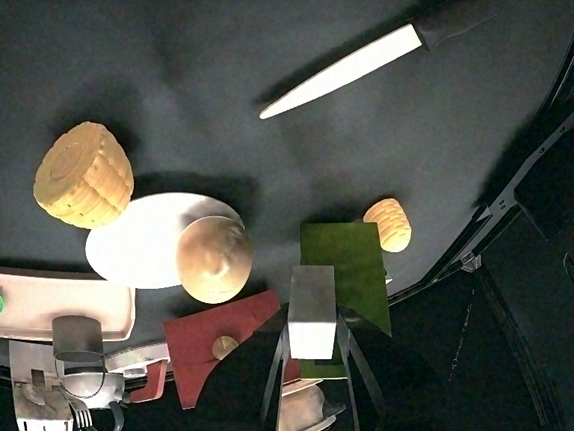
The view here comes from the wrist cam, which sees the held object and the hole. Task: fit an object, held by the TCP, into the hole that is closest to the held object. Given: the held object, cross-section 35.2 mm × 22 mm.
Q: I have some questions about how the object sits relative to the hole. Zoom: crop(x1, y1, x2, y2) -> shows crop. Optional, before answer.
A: crop(250, 280, 370, 400)
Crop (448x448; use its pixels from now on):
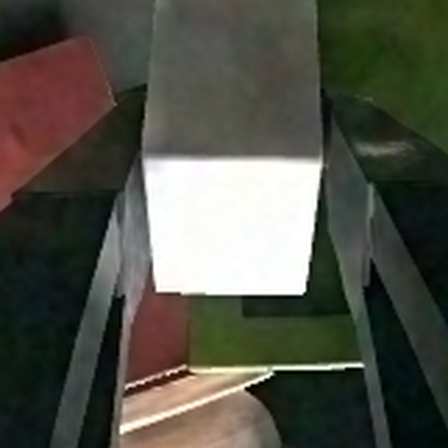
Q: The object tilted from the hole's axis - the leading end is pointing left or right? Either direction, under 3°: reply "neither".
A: neither
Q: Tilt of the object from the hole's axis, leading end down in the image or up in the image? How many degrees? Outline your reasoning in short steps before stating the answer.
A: Leading end at [233, 194]
30 mm back along its center line: [235, 73]
If it were straight, that would be at [239, 152]
The difference has a component of 83.5 px up in the image
At about 7.59 px/mm, that's 83.5 / 7.59 = 11.0 mm
Its back end leans asin(11.0 / 30) = 22° that way, so its leading end points down in the image
Final answer: 22° down
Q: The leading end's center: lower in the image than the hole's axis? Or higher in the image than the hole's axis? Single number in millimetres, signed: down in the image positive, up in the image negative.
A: 0.2
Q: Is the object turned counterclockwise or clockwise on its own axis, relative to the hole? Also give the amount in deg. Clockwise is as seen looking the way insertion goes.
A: 2° clockwise
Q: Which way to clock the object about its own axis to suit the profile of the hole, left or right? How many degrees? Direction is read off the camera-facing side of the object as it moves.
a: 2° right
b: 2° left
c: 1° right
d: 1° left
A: a
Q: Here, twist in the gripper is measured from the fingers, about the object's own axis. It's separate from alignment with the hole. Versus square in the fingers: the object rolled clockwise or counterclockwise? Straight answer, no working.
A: clockwise
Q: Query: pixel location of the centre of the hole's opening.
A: [310, 206]
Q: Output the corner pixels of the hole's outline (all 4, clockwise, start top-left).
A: [236, 101], [376, 98], [386, 312], [237, 318]
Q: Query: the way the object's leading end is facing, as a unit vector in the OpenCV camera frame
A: [0.06, 0.82, 0.57]
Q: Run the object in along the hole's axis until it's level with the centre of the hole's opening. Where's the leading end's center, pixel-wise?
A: [230, 211]
